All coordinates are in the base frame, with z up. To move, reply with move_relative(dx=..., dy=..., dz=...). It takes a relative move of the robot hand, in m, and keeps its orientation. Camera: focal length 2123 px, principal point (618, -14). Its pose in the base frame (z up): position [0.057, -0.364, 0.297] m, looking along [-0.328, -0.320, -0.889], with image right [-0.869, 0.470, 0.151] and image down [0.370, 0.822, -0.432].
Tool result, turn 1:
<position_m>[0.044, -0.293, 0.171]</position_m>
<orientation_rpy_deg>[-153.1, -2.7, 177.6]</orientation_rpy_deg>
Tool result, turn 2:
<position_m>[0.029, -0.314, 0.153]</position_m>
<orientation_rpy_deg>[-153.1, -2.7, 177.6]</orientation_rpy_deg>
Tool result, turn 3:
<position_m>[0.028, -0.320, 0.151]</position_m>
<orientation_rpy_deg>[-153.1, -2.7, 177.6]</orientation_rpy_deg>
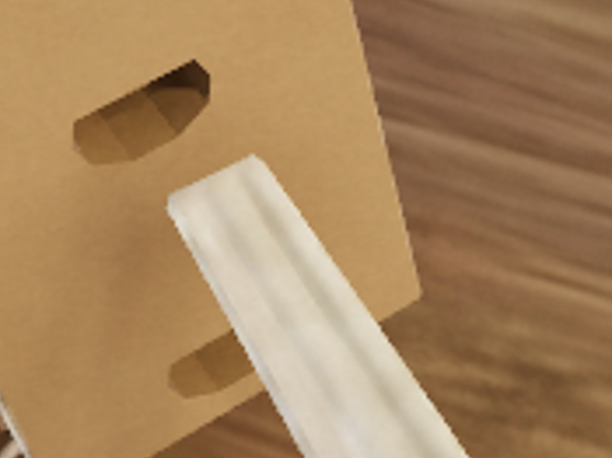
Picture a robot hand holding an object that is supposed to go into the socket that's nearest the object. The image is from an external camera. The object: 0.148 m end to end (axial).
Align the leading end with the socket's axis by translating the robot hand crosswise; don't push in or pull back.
move_relative(dx=0.002, dy=0.000, dz=0.000)
